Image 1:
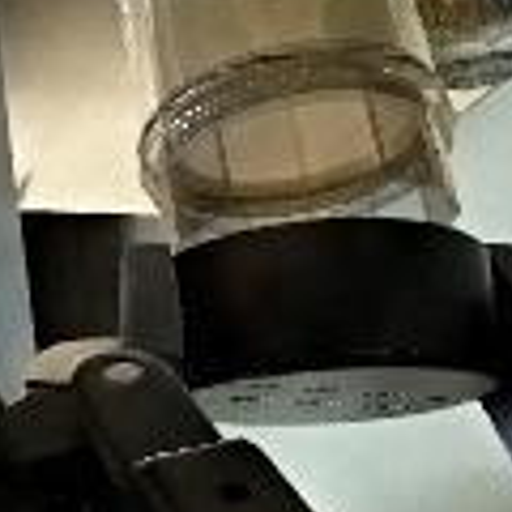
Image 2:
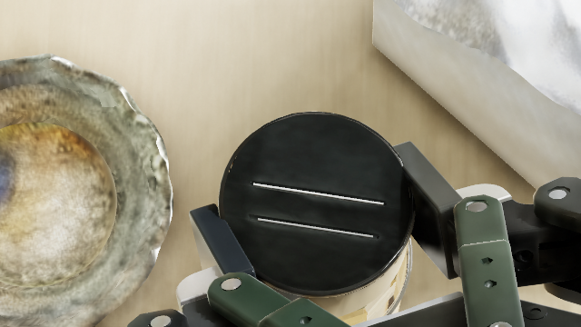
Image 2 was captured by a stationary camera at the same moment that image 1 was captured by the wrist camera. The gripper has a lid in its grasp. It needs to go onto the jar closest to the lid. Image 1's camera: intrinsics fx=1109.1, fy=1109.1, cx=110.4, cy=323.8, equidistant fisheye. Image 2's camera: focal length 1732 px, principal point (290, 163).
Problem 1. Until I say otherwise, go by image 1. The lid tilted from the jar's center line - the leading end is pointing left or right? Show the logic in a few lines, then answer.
Leading end at (323, 270)
10 mm back along its center line: (328, 335)
If it were straight, that would be at (335, 334)
The difference has a component of 7.9 px left
At about 6.77 px/mm, that's 7.9 / 6.77 = 1.2 mm
Its back end leans asin(1.2 / 10) = 7° that way, so its leading end points right
Answer: Right

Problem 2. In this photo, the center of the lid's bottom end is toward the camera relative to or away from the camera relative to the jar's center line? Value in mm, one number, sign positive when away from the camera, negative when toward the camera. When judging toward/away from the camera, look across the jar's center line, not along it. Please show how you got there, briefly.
Image 1: leading end at (323, 270), jar at (317, 240)
Image 2: leading end at (312, 227), jar at (320, 243)
Let g be the gap along the axis, d the offset away from image 1's camera, and s the offset to the right in image 1
s ≈ 0.0 mm
In image 1 it looks 4.6 mm out along the axis: 0.94 g + 0.35 d = 4.6
In image 2 it looks 4.1 mm out along the axis: 0.23 g + 0.82 d - 0.52 s = 4.1
Solving: g = 3.4 mm, d = 4.1 mm
Answer: +4.1

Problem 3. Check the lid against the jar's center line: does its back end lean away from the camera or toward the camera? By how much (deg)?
Away, 3 deg
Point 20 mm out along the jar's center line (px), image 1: (342, 370)
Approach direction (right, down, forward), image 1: [-0.13, -0.94, 0.31]
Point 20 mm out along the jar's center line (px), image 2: (320, 225)
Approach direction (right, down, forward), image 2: [0.02, 0.27, 0.96]
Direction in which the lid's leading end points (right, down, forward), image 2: [-0.05, 0.37, 0.93]
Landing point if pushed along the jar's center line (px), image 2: (312, 230)
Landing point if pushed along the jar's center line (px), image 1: (318, 249)
